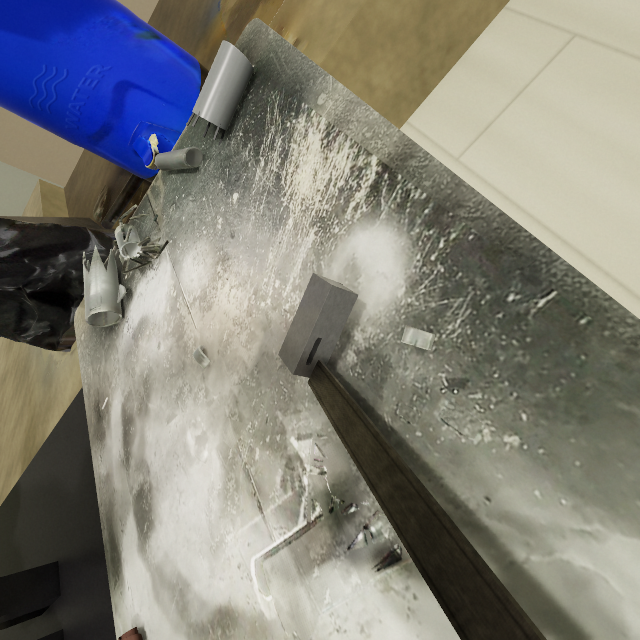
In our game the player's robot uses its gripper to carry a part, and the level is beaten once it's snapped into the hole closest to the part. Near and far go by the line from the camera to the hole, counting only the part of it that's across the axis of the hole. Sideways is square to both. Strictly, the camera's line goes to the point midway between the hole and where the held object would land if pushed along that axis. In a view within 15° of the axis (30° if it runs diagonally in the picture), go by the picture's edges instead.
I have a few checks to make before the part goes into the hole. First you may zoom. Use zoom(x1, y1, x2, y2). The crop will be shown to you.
zoom(260, 300, 390, 430)
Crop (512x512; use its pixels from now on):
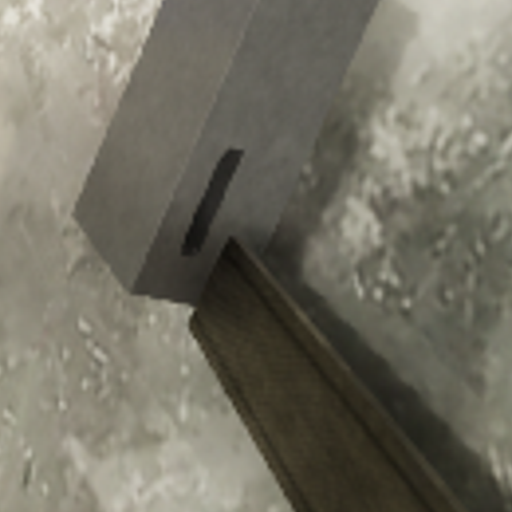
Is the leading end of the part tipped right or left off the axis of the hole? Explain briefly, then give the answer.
Leading end at (212, 282)
50 mm back along its center line: (346, 476)
If it were straight, that would be at (364, 465)
The difference has a component of 21.2 px left
At about 7.65 px/mm, that's 21.2 / 7.65 = 2.8 mm
Its tail end leans asin(2.8 / 50) = 3° that way, so its leading end points right
So: right
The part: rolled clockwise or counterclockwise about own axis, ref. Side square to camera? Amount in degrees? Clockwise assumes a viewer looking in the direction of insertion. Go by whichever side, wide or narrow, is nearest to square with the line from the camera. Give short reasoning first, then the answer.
Across its leading end, its midline runs from (190, 327) to (235, 236)
Square to the camera, that would run from (168, 313) to (257, 251)
So it's rolled about 35° counterclockwise
So: 35° counterclockwise
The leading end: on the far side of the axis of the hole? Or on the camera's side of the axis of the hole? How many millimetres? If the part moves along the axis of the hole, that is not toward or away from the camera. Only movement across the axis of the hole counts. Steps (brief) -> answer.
Leading end at (212, 282), hole at (210, 202)
Gap along the axis ≈ 2.4 mm
Pushed straight in, it lands at (206, 275)
Its miss has a component of 51.9 px away from the camera
Scale that way ≈ 4.98 px/mm
Offset = 51.9 / 4.98 = 10.4 mm
So: 10.4 mm to the far side
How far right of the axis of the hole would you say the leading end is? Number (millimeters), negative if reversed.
-8.0
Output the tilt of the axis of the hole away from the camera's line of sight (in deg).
36
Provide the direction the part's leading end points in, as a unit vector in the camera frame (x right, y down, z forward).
[-0.36, -0.39, 0.85]
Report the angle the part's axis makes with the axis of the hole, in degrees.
3
